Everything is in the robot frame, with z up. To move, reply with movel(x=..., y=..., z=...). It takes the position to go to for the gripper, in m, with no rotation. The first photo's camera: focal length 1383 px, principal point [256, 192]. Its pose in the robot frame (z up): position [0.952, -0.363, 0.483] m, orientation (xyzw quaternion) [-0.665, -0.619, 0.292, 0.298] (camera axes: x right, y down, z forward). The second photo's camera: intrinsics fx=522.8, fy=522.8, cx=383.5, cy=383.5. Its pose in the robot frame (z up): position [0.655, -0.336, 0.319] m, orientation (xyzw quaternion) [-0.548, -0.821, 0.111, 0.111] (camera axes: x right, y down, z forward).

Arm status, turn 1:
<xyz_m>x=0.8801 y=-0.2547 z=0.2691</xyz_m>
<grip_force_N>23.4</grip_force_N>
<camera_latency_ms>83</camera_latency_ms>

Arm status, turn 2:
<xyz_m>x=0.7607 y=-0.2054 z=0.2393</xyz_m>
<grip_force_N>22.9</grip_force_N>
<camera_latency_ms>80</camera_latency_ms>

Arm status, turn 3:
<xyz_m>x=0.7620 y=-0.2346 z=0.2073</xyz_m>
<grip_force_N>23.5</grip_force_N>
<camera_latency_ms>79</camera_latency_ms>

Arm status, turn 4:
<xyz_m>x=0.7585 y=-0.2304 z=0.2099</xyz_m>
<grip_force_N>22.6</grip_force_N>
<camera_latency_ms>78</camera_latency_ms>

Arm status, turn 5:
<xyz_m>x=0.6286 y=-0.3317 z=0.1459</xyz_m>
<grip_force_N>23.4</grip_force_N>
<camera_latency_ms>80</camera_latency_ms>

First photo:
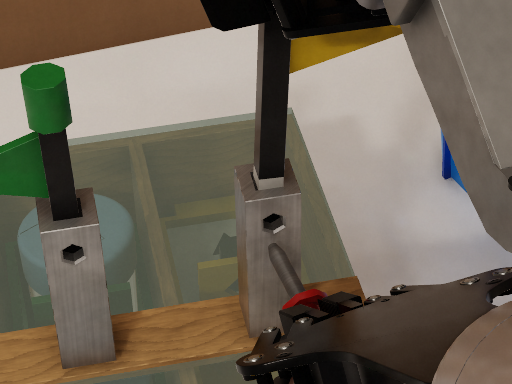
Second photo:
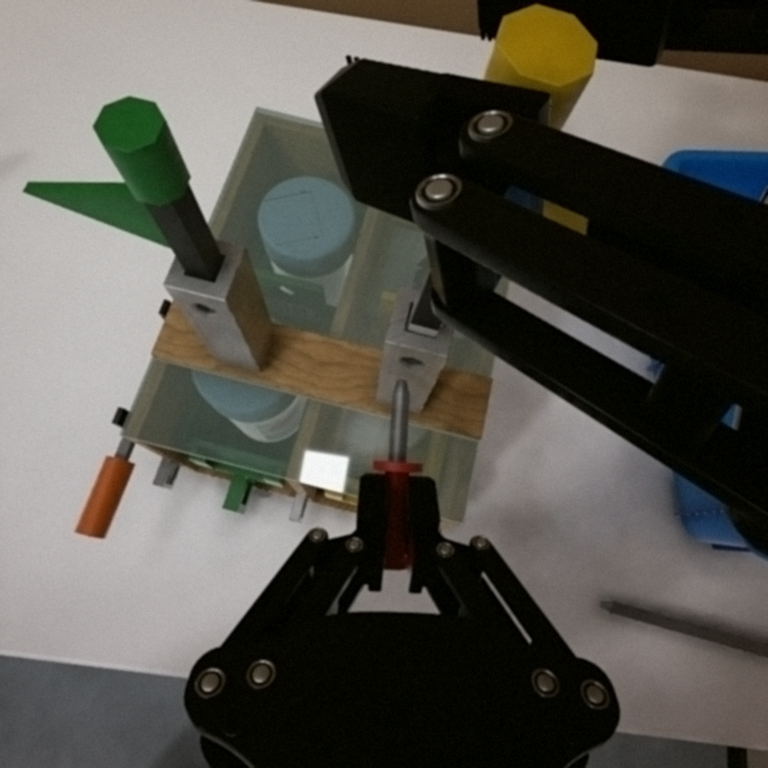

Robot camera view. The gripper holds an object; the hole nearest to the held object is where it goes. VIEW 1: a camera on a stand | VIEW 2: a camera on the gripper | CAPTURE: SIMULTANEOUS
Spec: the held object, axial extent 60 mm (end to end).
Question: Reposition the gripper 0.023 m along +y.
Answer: movel(x=0.6286, y=-0.3087, z=0.1459)

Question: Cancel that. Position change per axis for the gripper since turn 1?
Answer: x=-0.2515 y=-0.0770 z=-0.1232
